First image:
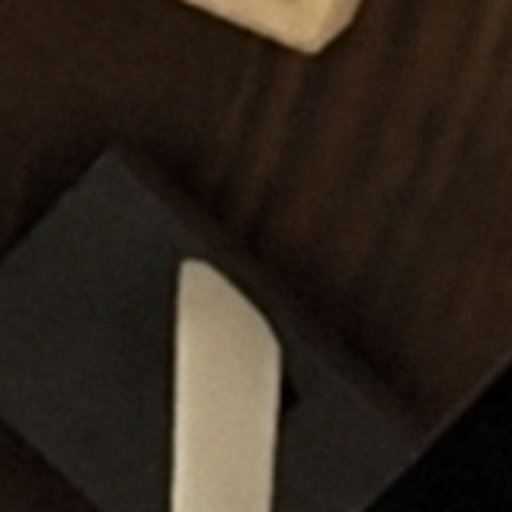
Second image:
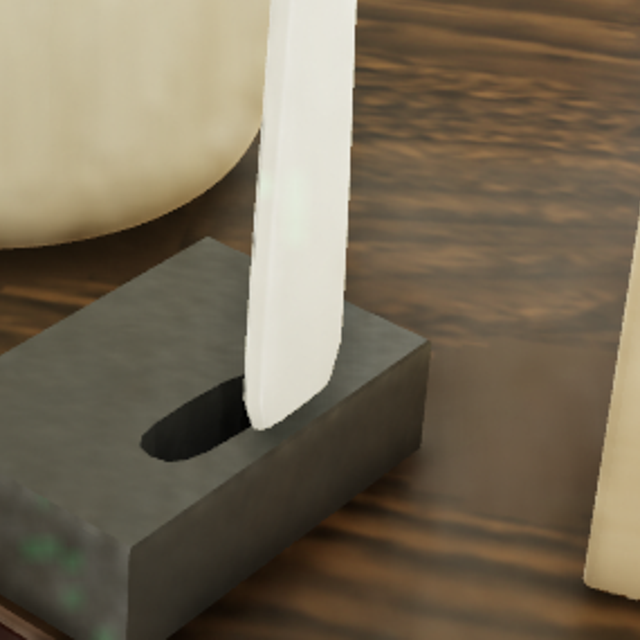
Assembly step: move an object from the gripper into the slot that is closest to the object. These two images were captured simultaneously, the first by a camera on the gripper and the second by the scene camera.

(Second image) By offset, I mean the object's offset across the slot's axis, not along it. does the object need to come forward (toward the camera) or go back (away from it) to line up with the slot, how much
forward, 1.1 mm
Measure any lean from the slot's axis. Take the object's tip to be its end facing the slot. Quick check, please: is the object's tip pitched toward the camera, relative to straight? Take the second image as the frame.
No
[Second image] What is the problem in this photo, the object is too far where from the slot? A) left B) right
B
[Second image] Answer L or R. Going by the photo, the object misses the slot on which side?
R
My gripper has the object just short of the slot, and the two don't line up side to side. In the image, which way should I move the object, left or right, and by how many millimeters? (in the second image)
Left, 7.8 mm
